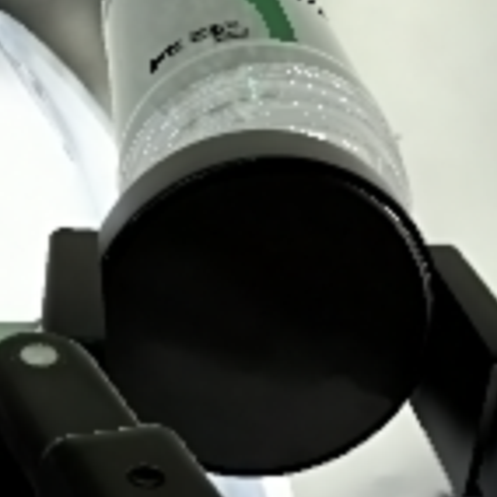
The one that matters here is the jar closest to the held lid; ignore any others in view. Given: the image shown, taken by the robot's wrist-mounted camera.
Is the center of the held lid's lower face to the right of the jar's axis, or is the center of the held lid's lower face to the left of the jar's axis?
Left
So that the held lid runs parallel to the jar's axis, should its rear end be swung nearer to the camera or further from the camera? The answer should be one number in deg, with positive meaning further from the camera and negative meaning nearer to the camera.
+11
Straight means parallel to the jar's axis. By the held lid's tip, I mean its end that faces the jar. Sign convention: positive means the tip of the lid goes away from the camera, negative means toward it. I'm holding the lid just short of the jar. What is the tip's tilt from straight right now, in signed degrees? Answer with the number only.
11
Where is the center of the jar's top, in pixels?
(279, 250)
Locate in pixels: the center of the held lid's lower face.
(255, 291)
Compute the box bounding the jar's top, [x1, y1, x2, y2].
[140, 125, 413, 359]
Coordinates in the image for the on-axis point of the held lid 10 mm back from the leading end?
(263, 321)
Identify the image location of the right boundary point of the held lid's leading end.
(417, 243)
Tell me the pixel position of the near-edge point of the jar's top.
(247, 131)
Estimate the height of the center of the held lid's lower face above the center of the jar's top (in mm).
9.1 mm
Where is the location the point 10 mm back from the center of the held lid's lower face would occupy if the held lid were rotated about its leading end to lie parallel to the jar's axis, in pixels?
(265, 332)
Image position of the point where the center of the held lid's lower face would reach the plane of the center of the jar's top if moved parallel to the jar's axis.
(246, 256)
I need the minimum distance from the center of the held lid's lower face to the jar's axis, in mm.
5.1 mm
